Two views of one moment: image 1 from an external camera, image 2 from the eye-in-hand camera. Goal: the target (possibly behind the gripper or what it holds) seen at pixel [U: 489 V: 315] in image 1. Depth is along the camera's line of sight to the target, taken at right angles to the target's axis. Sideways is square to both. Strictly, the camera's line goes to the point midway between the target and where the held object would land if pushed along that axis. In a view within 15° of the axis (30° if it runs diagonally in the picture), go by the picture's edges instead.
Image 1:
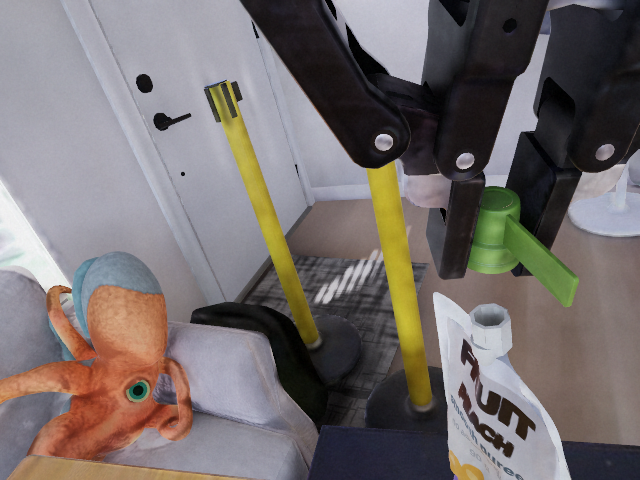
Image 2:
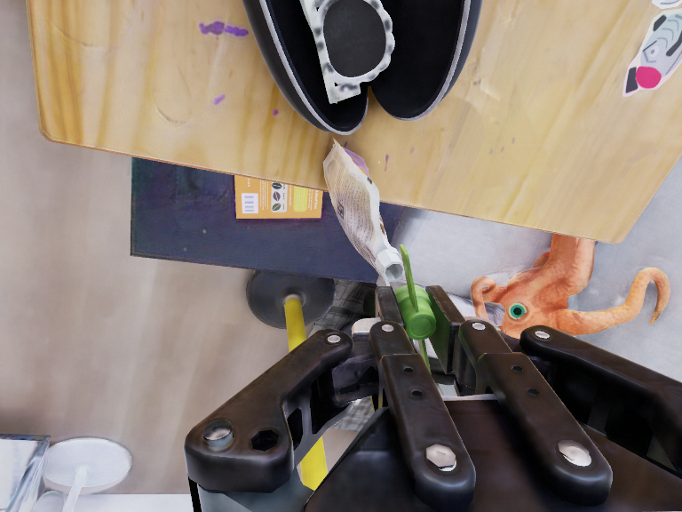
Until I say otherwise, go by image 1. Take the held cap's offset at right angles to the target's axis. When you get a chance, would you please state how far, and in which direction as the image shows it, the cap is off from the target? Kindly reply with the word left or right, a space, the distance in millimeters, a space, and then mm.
right 1.1 mm
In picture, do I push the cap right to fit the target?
No
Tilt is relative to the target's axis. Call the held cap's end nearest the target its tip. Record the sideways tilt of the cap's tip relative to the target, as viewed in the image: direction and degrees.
Left, 8.2°
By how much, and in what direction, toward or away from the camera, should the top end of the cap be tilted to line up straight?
5.8° away from the camera
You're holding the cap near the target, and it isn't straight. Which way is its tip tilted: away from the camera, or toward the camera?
away
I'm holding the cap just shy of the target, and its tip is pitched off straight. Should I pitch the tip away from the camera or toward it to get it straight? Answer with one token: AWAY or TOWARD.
TOWARD
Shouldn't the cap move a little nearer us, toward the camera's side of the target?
Yes
